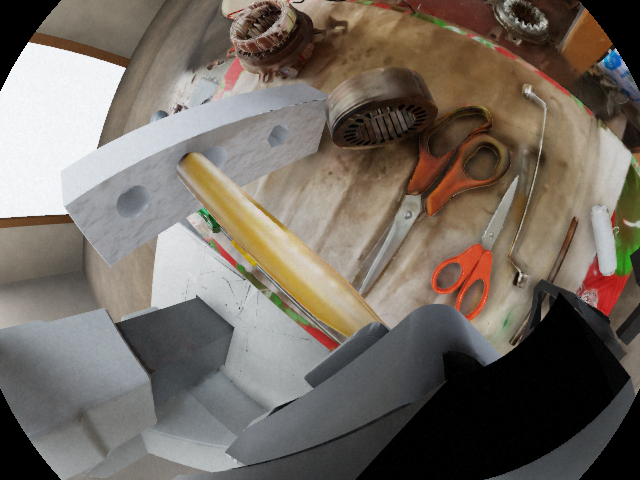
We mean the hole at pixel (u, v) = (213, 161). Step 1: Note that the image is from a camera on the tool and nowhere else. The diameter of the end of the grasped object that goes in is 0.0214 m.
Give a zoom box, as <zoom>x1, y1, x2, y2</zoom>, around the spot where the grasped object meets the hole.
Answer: <zoom>60, 60, 280, 280</zoom>
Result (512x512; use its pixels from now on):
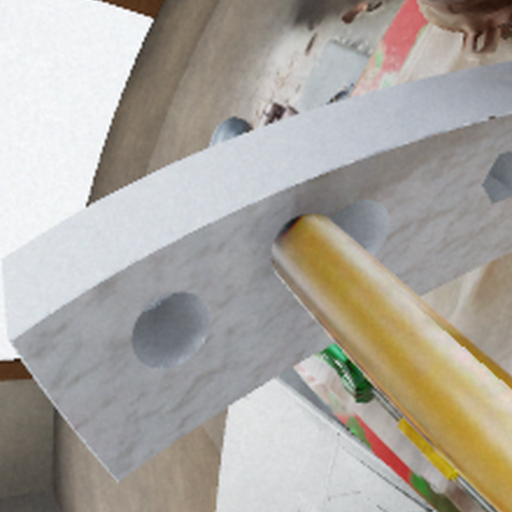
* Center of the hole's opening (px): (356, 235)
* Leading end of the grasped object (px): (299, 242)
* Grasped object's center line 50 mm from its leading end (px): (399, 347)
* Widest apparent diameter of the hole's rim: 82 px
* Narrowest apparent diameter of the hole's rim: 55 px
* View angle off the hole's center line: 44°
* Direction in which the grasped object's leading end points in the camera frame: [-0.73, -0.64, 0.23]
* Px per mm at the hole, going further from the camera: 2.2
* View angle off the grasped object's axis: 42°
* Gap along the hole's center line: 10.5 mm
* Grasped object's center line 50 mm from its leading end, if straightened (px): (395, 348)
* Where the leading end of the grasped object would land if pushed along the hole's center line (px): (284, 225)

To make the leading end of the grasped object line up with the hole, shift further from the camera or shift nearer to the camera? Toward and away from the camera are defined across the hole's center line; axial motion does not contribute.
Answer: Further
